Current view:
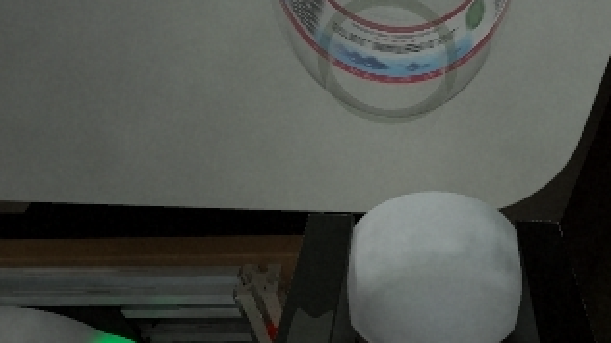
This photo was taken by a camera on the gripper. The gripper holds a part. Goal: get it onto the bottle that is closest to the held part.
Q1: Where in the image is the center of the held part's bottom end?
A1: (434, 256)

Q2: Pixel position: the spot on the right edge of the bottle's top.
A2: (446, 97)

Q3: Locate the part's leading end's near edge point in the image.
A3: (438, 189)

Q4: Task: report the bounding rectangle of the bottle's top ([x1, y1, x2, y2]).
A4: [325, 37, 446, 144]

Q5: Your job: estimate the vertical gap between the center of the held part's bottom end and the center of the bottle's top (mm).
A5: 30

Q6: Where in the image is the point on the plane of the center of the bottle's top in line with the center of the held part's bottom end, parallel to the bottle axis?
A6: (430, 142)

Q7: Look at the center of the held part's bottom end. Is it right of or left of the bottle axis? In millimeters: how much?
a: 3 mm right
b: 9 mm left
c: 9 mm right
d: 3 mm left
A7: c

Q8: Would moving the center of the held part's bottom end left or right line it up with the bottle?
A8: left

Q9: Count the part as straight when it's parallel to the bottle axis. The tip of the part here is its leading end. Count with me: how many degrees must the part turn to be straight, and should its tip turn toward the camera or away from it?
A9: 3 degrees, toward the camera.

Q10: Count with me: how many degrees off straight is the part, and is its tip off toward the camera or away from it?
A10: 3 degrees, away from the camera.

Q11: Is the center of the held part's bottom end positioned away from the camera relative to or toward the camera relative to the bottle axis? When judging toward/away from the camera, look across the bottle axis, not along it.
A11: away

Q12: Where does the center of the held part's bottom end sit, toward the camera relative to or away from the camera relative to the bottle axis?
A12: away
